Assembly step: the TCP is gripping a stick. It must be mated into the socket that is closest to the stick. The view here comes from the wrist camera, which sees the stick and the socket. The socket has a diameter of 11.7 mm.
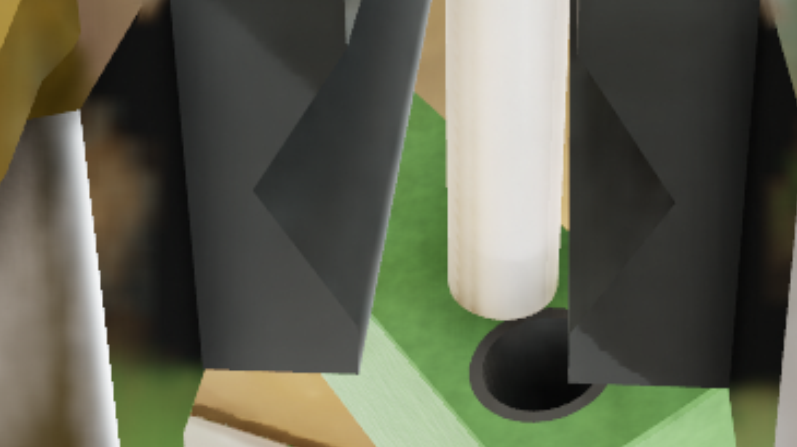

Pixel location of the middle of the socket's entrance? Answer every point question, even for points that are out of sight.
(542, 363)

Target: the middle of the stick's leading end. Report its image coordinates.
(503, 285)

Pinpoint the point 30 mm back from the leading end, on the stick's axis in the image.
(506, 42)

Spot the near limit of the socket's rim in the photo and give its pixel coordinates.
(554, 408)

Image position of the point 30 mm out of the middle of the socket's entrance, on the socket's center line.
(478, 125)

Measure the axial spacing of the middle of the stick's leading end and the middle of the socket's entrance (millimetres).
1.6 mm

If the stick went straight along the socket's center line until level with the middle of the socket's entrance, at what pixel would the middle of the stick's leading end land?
(506, 296)

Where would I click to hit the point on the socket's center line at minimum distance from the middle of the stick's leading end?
(539, 351)

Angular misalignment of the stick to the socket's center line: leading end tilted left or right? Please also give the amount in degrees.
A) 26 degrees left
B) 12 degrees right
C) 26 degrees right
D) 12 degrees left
D

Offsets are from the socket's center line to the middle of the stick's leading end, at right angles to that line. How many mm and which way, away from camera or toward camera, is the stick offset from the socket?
10.0 mm away from the camera.

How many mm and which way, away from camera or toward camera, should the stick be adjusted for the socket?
10.0 mm toward the camera.

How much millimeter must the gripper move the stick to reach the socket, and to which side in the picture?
1.7 mm to the right

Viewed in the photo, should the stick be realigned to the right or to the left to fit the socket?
Right
